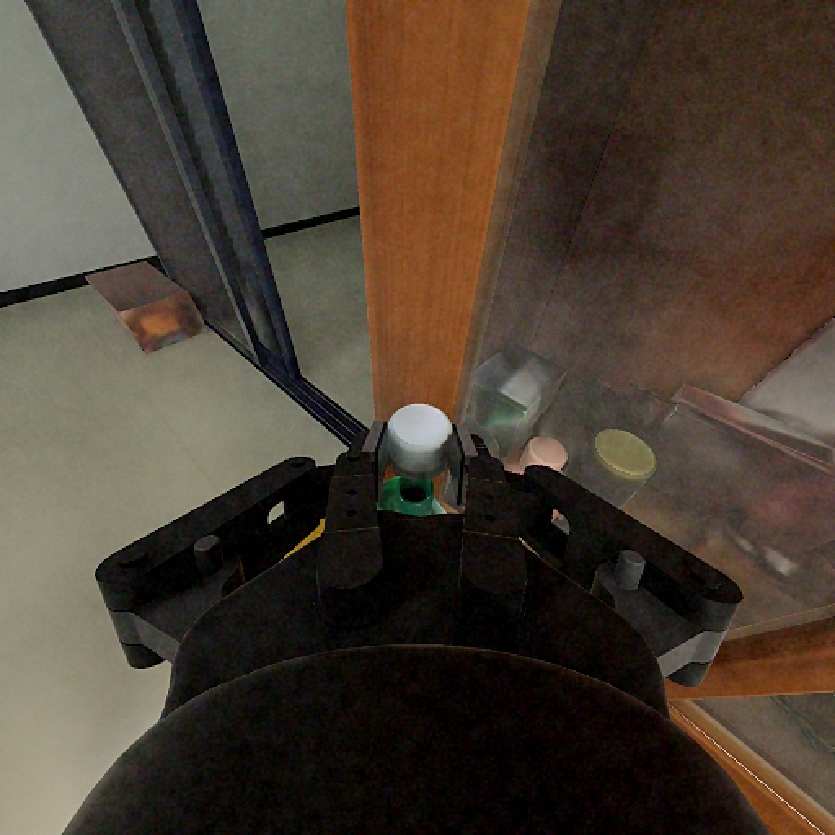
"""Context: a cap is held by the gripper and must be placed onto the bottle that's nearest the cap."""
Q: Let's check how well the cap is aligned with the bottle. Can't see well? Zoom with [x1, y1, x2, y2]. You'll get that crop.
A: [330, 380, 500, 550]
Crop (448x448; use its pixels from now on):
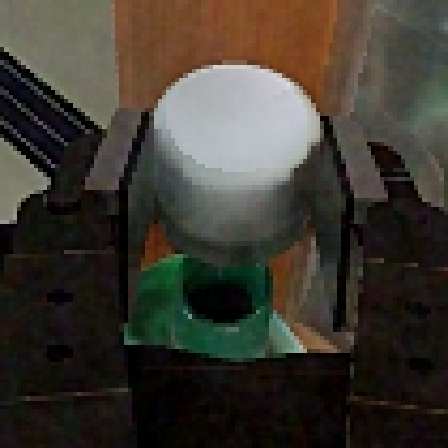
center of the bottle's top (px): (224, 284)
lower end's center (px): (232, 199)
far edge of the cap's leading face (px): (237, 140)
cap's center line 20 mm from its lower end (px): (236, 131)
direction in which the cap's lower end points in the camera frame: [-0.03, 0.69, 0.72]
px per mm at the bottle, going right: 4.6
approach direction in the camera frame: [-0.05, 0.67, 0.74]
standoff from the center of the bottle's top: 28 mm
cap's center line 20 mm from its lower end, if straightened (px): (238, 133)
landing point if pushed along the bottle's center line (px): (226, 275)
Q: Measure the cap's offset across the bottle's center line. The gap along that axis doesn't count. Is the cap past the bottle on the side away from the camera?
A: Yes
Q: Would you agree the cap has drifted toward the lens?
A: No
